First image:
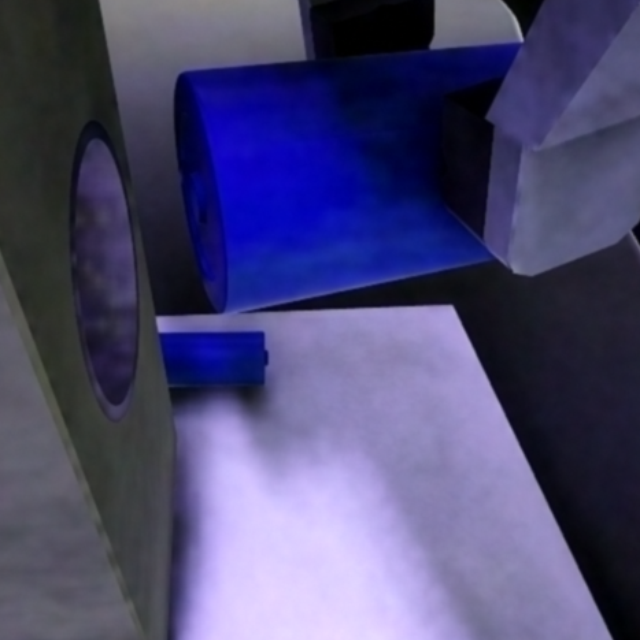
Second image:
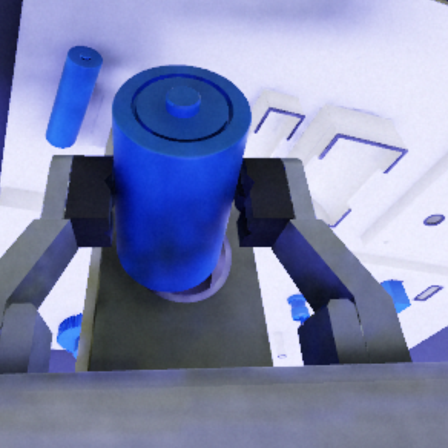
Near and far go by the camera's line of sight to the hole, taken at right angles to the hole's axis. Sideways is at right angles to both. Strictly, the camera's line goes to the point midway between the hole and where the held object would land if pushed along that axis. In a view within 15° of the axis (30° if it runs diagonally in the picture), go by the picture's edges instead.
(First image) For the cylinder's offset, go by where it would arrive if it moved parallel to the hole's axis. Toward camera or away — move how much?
1.9 mm toward the camera.

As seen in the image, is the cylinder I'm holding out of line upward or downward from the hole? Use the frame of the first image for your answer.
upward

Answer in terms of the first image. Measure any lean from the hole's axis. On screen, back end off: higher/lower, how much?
Higher, 6°

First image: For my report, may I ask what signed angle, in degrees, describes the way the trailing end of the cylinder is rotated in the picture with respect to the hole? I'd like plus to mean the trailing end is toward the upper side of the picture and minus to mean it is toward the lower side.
+6°

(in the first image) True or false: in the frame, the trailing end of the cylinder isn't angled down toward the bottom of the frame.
True

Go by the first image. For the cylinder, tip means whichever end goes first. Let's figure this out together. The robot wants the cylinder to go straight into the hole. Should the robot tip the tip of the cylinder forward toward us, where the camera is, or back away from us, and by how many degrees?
Back away from us, 11 degrees.
